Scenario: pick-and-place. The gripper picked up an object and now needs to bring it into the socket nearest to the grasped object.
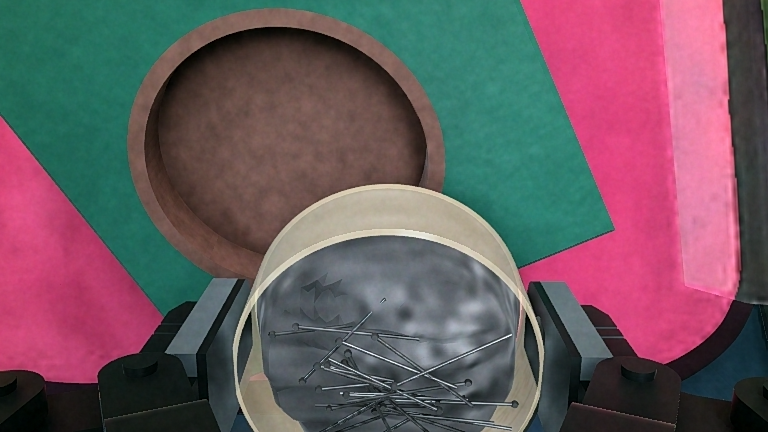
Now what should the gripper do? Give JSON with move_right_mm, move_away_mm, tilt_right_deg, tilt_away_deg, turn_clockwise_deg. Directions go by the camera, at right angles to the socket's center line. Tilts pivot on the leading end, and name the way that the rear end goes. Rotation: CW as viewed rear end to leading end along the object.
{"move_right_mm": -25.4, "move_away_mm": -25.1, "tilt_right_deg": 1, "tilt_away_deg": 8, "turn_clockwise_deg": 0}
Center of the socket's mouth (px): (287, 167)
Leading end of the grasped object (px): (388, 309)
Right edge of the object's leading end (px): (520, 326)
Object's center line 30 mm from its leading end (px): (388, 390)
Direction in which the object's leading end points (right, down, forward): [0.01, -0.36, 0.93]
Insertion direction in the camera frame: [0.01, -0.49, 0.87]
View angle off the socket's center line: 26.8°
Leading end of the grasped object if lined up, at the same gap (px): (279, 193)
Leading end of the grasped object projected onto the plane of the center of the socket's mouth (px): (388, 279)
